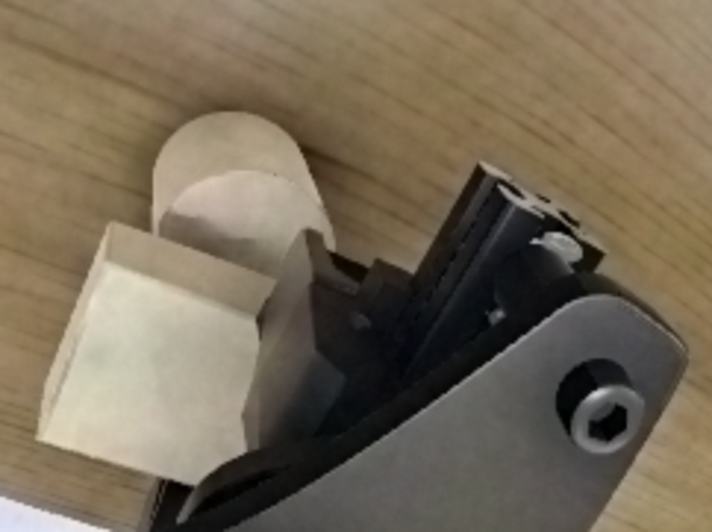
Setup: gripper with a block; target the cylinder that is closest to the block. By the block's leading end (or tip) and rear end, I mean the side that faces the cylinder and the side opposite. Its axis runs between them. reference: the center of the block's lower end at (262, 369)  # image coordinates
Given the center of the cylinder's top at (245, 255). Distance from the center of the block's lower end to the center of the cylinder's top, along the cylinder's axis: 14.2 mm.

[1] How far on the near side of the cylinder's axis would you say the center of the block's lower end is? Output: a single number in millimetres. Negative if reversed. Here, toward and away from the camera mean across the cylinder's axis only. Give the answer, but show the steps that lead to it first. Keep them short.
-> Leading end at (262, 369), cylinder at (245, 255)
Gap along the axis ≈ 14.2 mm
Pushed straight on, it lands at (254, 319)
Its miss has a component of 64.9 px to the far side
Scale that way ≈ 5.17 px/mm
Offset = 64.9 / 5.17 = 12.6 mm
Answer: -12.6
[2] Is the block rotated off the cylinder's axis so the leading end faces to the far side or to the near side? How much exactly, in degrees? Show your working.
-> Leading end at (262, 369)
10 mm back along its center line: (269, 406)
If it were straight, that would be at (269, 409)
The difference has a component of 2.8 px to the near side
At about 5.28 px/mm, that's 2.8 / 5.28 = 0.5 mm
Its rear end leans asin(0.5 / 10) = 3° that way, so its leading end points to the far side
Answer: far side, 3 degrees
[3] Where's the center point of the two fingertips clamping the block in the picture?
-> (279, 389)
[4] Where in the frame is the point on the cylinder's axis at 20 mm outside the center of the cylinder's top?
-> (257, 323)
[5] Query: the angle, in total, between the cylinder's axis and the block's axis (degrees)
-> 3 degrees
